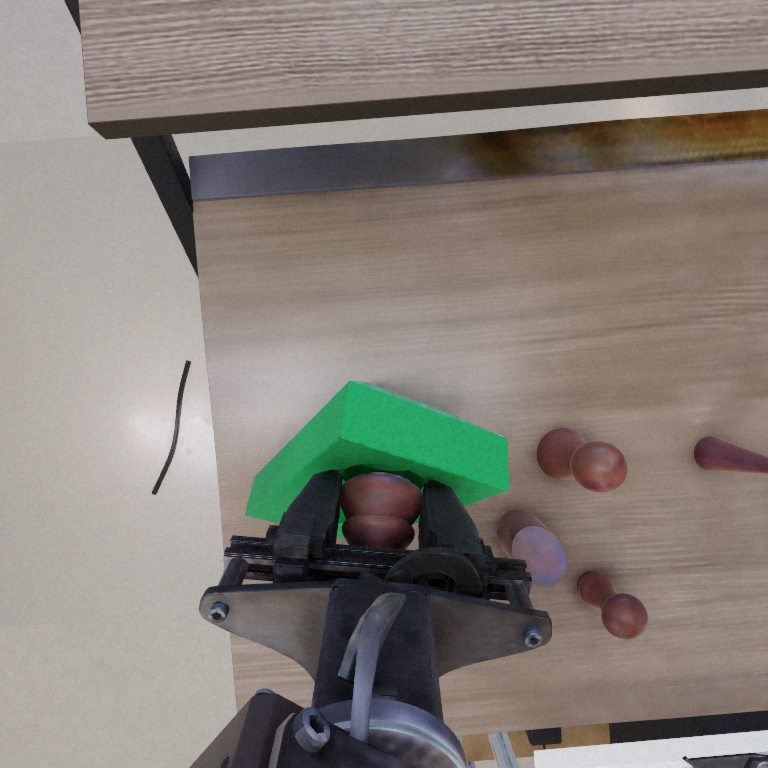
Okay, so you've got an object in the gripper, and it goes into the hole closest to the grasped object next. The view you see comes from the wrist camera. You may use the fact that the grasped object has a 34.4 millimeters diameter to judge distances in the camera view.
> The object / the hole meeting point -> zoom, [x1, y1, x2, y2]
[290, 410, 450, 570]
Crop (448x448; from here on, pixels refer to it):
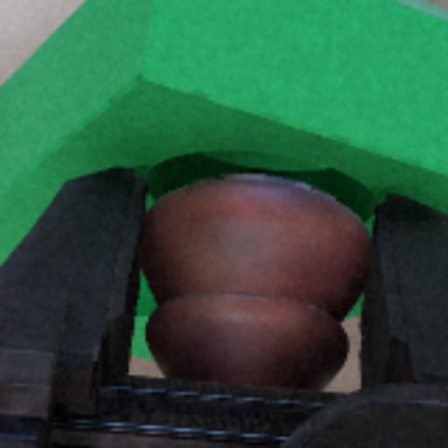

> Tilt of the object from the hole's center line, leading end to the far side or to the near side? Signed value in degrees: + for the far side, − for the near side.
+6

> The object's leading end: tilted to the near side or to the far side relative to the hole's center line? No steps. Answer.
far side

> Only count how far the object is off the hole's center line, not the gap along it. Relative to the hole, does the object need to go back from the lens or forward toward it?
Back from the lens, 8.3 mm.

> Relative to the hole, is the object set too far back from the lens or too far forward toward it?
Too far forward toward the lens, 8.3 mm.
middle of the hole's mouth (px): (260, 196)
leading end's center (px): (258, 215)
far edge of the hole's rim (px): (255, 234)
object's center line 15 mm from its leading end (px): (249, 313)
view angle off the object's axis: 65 deg
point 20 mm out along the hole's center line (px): (245, 325)
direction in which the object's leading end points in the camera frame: [0.08, -0.79, 0.61]
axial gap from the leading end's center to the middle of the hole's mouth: 5.9 mm
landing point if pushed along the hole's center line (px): (262, 177)
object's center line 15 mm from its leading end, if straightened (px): (247, 316)
